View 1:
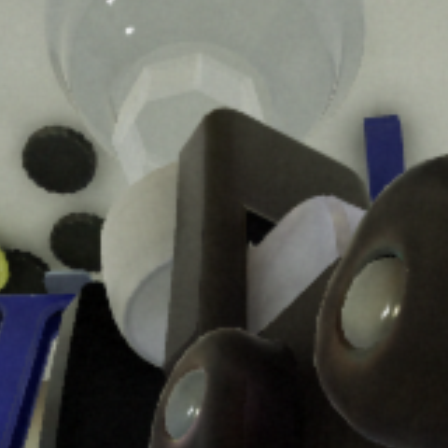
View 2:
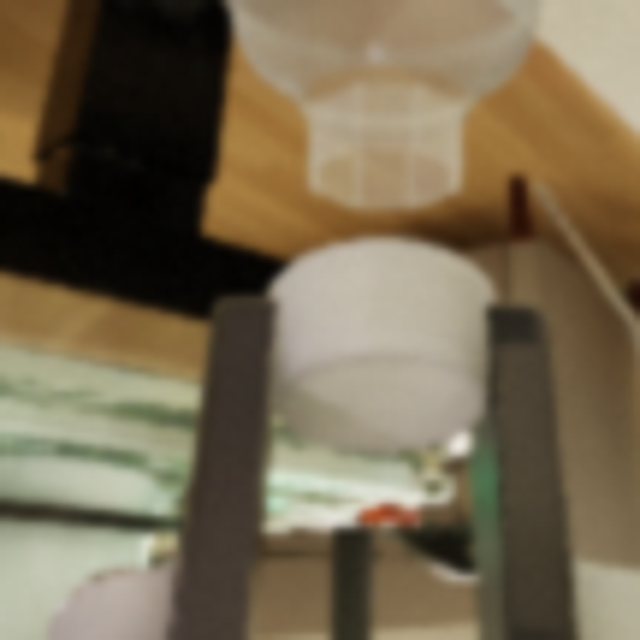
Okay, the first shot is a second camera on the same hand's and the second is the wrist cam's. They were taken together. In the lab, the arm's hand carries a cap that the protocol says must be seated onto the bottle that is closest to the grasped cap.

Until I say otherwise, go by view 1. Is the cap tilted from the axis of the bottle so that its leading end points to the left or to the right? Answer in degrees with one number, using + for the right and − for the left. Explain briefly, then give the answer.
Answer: Leading end at (210, 238)
10 mm back along its center line: (223, 295)
If it were straight, that would be at (207, 290)
The difference has a component of 16.9 px to the right
At about 8.5 px/mm, that's 16.9 / 8.5 = 2.0 mm
Its rear end leans asin(2.0 / 10) = 12° that way, so its leading end points to the left
Answer: -12
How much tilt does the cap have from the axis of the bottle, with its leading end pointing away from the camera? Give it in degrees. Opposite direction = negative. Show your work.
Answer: Leading end at (210, 238)
10 mm back along its center line: (223, 295)
If it were straight, that would be at (207, 290)
The difference has a component of 5.6 px further from the camera
At about 6.19 px/mm, that's 5.6 / 6.19 = 0.9 mm
Its rear end leans asin(0.9 / 10) = 5° that way, so its leading end points nearer to the camera
Answer: -5
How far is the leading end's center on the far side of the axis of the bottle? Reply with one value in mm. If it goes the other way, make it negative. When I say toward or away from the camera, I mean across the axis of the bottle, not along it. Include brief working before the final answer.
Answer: View 1: leading end at (210, 238), bottle at (189, 149)
View 2: leading end at (381, 303), bottle at (384, 179)
Let g be the gap along the axis, d the offset away from view 1's camera, and s the offset to the right in view 1
s ≈ 4.1 mm
In view 1 it looks 11.1 mm out along the axis: 0.53 g + 0.85 d - 0.03 s = 11.1
In view 2 it looks 15.2 mm out along the axis: 0.91 g - 0.16 d - 0.38 s = 15.2
Solving: g = 18.7 mm, d = 1.6 mm
Answer: 1.6
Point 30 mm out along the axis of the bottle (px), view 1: (172, 284)
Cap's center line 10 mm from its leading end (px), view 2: (380, 381)
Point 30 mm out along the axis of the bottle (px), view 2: (380, 409)
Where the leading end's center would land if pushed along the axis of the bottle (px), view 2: (384, 165)
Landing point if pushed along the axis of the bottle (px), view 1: (215, 160)
